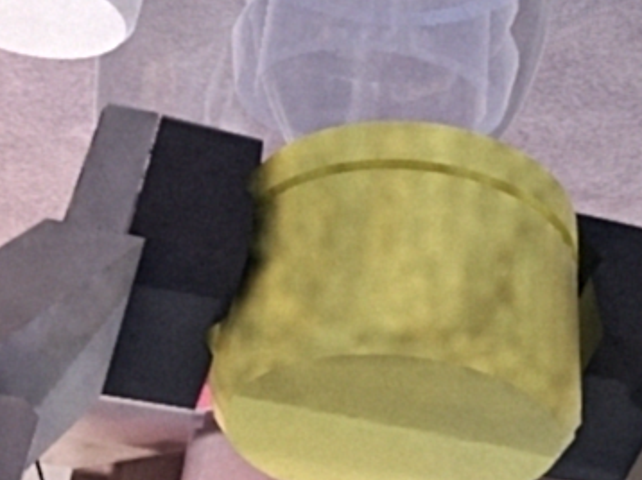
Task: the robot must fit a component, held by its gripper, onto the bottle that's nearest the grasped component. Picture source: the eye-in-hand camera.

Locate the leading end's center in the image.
(408,224)

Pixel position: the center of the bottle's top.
(370,102)

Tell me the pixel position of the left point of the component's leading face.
(241,210)

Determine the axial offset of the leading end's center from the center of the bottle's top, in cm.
0.9

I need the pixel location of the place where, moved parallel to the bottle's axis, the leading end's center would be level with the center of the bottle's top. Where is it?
(415,133)

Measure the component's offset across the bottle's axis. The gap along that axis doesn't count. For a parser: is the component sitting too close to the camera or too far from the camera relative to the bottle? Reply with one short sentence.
It is too far from the camera.

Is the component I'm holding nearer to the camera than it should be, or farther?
It's farther than it should be.

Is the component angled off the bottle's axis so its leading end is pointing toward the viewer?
No

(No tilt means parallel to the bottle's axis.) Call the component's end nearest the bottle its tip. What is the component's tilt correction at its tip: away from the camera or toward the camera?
The tip needs 14° toward the camera.

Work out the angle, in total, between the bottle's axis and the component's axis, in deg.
14
